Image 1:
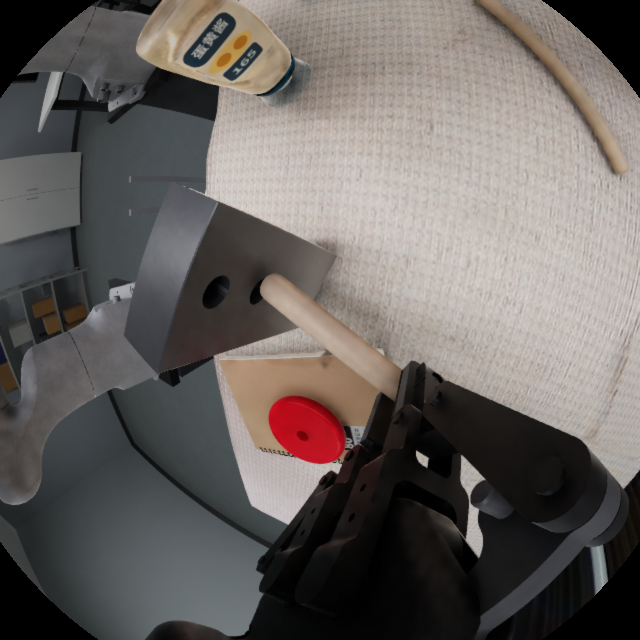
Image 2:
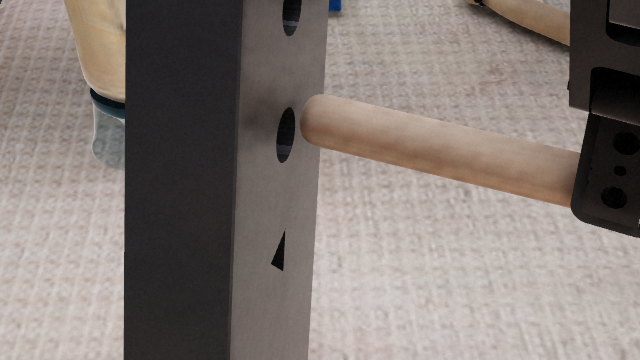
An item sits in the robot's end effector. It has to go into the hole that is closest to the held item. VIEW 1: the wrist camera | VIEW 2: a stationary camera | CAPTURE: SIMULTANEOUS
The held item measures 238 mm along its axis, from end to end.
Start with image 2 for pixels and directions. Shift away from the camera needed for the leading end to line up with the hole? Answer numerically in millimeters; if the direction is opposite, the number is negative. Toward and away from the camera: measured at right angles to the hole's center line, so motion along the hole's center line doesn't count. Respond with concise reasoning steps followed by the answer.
Image 2: leading end at (305, 116), hole at (285, 135)
Image 1: leading end at (266, 281), hole at (259, 291)
Let g be the gap along the axis, d the offset away from image 2's camera, and s the offset downward in image 2
s ≈ -6.0 mm
In image 2 it looks 4.8 mm out along the axis: 0.95 g + 0.3 d = 4.8
In image 1 it looks -6.2 mm across the axis (down is positive): -1.0 d = -6.2
Solving: g = 3.1 mm, d = 6.2 mm
=> -6.2
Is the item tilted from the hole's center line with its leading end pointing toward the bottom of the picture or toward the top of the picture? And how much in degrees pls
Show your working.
Leading end at (305, 116)
50 mm back along its center line: (472, 155)
If it were straight, that would be at (477, 140)
The difference has a component of 15.6 px toward the bottom of the picture
At about 3.66 px/mm, that's 15.6 / 3.66 = 4.3 mm
Its back end leans asin(4.3 / 50) = 5° that way, so its leading end points toward the top of the picture
=> Up, 5°
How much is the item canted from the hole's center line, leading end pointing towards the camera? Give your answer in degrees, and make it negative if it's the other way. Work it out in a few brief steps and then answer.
If it were straight, the item would be seen about 73° from end-on
It's seen about 68° from end-on
Its back end leans 73 - 68 = 5° nearer to the camera, so its leading end points further from the camera
=> -5
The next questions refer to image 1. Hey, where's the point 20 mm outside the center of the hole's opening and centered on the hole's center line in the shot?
(288, 310)
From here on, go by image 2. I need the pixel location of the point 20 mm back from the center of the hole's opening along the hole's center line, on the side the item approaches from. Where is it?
(353, 144)
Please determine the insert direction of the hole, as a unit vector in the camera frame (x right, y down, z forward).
[-0.95, -0.14, 0.27]
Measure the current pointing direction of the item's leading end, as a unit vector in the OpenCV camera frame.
[-0.91, -0.23, 0.35]
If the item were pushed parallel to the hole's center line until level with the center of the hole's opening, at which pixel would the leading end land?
(295, 114)
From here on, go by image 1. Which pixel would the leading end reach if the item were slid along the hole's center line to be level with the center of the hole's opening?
(261, 279)
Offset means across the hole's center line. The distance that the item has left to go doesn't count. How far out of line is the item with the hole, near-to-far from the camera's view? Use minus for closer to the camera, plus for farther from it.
-5.9 mm
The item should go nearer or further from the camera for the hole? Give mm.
Further, 5.9 mm.
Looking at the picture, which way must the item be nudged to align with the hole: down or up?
Down
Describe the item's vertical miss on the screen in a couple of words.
Too far up
